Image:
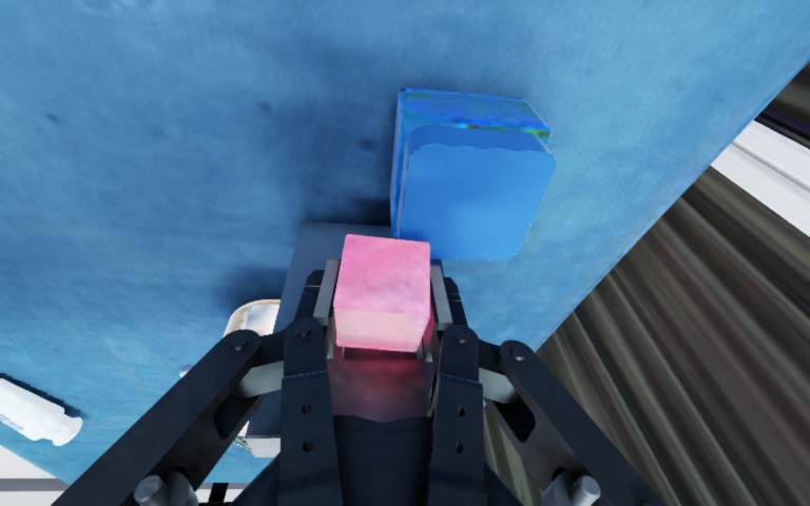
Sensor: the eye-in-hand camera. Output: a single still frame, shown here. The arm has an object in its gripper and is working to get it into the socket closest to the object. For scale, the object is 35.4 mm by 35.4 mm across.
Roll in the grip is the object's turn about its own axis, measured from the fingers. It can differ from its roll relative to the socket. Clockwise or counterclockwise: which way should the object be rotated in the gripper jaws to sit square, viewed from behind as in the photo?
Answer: Counterclockwise
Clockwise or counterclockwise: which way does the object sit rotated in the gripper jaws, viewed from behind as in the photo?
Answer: Clockwise
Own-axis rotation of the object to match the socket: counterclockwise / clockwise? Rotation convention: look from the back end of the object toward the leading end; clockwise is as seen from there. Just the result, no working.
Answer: Counterclockwise
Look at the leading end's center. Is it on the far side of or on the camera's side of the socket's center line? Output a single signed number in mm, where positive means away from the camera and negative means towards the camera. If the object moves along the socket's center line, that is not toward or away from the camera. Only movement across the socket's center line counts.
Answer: 0.2
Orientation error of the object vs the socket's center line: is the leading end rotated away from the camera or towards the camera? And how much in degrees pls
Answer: Away, 9.5 degrees
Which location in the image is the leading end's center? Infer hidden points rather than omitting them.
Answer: (379,313)
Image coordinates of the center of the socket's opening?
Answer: (383,324)
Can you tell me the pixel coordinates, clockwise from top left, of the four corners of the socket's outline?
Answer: (347,294), (417,296), (423,359), (341,359)
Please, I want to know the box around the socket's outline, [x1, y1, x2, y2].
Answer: [341, 294, 423, 359]
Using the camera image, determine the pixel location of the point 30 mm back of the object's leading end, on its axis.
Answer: (384,279)
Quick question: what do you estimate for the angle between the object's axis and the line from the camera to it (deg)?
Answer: 26.7 degrees
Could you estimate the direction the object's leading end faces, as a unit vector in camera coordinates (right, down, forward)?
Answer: [-0.12, 0.59, 0.80]
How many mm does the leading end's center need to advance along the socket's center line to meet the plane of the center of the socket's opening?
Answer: 8.5 mm
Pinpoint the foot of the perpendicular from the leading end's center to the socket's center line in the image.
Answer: (384,314)
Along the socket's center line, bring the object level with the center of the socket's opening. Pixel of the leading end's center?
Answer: (378,324)
